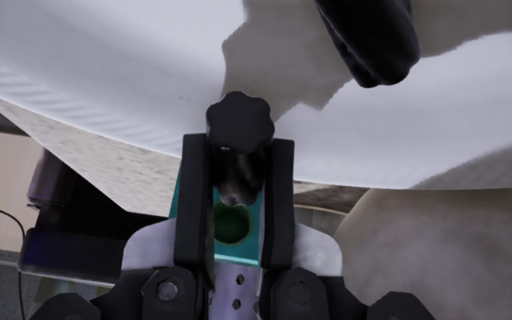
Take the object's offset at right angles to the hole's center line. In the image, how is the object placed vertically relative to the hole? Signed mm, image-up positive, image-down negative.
+4 mm
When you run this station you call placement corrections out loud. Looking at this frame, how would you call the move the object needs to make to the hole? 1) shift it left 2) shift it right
1
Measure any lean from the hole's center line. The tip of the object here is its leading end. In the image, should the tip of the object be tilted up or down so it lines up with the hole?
up
